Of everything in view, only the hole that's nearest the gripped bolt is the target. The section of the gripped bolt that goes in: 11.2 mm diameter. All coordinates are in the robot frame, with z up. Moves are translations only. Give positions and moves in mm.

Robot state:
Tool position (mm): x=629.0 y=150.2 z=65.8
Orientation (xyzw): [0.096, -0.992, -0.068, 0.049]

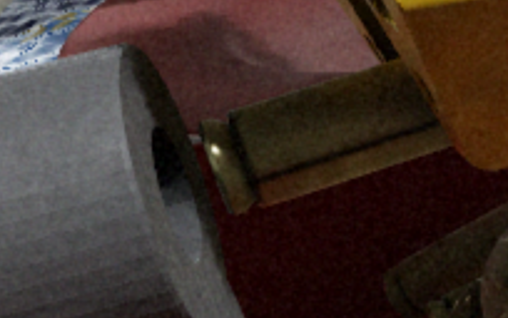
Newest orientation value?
[0.096, -0.992, -0.068, 0.049]

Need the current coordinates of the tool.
x=629.0 y=150.2 z=65.8
